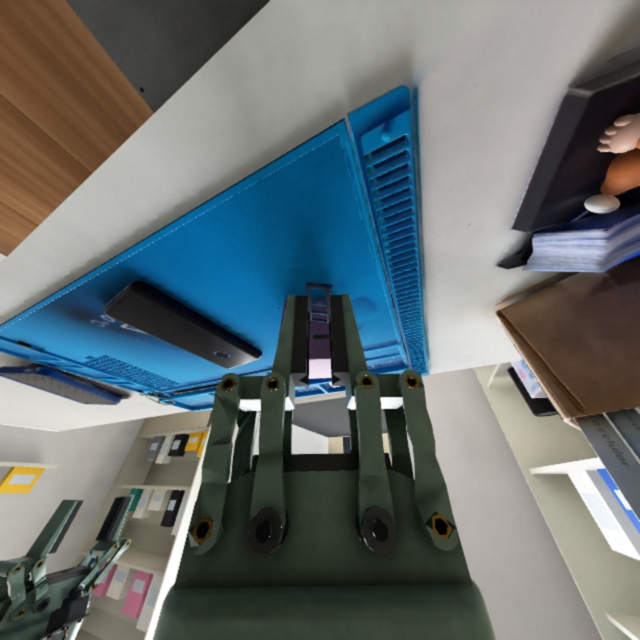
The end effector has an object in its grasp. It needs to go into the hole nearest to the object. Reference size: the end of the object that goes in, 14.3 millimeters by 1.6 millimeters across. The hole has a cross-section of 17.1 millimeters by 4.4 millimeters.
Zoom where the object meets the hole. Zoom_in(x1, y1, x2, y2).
zoom_in(260, 270, 360, 370)
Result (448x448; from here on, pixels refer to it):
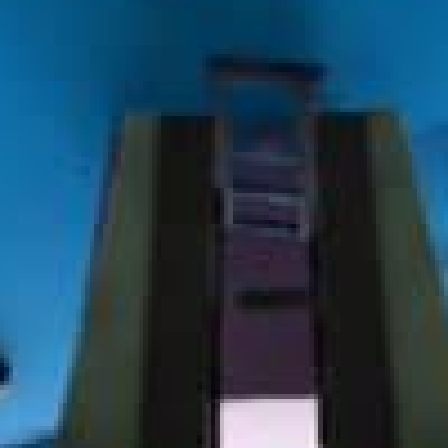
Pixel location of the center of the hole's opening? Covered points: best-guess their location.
(280, 298)
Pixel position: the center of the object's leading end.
(268, 228)
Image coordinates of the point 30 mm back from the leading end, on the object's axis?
(259, 103)
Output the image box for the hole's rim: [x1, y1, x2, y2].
[235, 286, 325, 310]
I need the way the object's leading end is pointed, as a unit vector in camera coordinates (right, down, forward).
[0.04, 0.56, 0.83]
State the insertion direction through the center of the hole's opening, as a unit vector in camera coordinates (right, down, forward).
[0.10, 0.62, 0.78]
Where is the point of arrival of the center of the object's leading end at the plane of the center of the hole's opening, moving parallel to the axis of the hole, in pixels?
(285, 328)
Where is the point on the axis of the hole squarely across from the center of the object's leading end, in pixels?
(263, 195)
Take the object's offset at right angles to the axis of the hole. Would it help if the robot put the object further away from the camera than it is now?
Yes
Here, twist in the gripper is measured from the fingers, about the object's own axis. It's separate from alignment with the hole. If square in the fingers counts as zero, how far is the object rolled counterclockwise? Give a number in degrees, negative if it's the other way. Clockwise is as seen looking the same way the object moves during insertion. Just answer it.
-10
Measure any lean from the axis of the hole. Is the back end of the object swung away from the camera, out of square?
No
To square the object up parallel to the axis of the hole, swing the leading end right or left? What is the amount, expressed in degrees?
Right, 3°
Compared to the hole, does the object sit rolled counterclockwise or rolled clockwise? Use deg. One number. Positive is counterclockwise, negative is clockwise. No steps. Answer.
-9
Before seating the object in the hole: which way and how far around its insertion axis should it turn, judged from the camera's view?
counterclockwise 9°
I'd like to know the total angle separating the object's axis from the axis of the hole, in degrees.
5°
